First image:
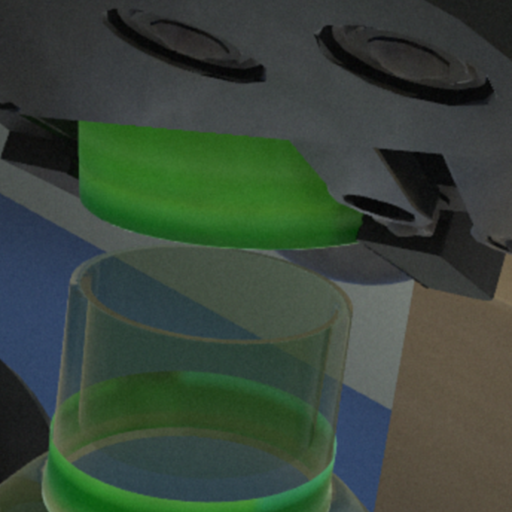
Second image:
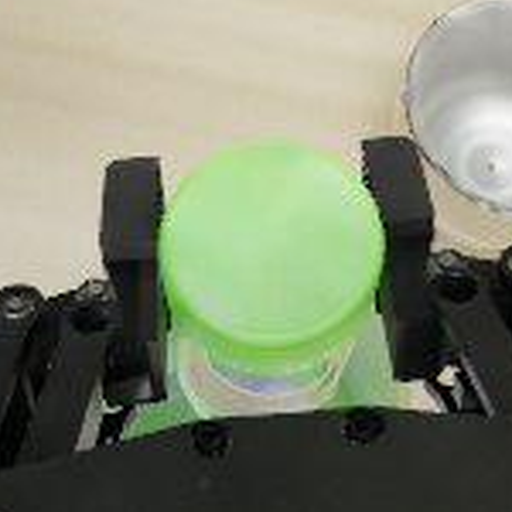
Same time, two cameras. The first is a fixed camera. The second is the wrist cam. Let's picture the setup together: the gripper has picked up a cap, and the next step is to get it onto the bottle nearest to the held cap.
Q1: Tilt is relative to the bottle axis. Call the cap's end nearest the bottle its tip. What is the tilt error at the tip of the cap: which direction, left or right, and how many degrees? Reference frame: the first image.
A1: Right, 5°
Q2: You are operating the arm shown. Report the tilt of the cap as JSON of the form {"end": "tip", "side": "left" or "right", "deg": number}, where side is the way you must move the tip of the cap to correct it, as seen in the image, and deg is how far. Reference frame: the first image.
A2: {"end": "tip", "side": "left", "deg": 5}
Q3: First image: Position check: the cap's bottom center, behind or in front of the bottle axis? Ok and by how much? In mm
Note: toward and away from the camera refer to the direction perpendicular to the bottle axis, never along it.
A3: Behind, 4 mm
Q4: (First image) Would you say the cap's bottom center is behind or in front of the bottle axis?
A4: Behind
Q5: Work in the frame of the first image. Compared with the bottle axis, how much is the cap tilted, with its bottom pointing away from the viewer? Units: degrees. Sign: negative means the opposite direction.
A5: -1
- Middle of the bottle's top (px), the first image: (216, 291)
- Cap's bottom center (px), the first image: (254, 200)
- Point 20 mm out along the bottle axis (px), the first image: (240, 73)
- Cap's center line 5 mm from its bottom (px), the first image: (255, 147)
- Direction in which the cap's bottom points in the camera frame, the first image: [-0.11, 0.93, 0.35]
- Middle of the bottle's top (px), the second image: (271, 324)
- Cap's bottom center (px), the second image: (270, 276)
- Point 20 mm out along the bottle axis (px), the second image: (281, 282)
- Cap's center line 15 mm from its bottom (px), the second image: (268, 244)
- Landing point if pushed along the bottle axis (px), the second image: (266, 292)
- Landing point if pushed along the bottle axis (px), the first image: (244, 277)
